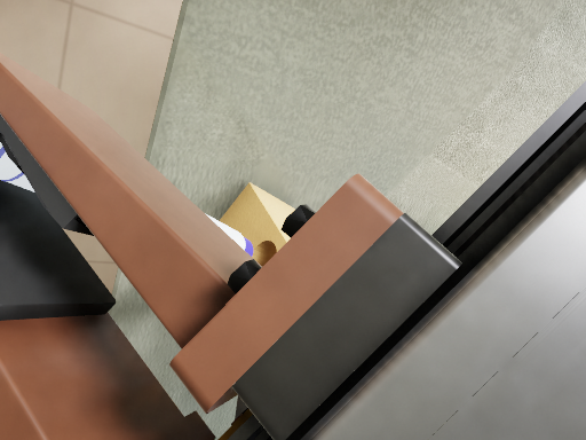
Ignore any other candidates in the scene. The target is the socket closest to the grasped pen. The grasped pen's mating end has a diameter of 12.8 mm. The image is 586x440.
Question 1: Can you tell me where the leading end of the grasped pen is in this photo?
(240, 252)

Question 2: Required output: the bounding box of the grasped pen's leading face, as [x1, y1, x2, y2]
[227, 238, 253, 266]

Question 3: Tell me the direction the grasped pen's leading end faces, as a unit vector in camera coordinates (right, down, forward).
[0.36, 0.29, 0.88]

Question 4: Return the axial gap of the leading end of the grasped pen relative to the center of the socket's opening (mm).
9.3 mm

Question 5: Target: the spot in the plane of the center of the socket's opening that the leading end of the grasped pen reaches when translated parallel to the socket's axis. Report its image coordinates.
(258, 260)

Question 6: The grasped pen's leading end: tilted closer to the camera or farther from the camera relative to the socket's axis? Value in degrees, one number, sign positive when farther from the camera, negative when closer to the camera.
24.1

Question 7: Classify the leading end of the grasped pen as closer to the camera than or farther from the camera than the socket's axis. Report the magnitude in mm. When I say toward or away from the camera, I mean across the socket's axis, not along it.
Farther, 2.1 mm

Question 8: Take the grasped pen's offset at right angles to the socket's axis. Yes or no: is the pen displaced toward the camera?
No
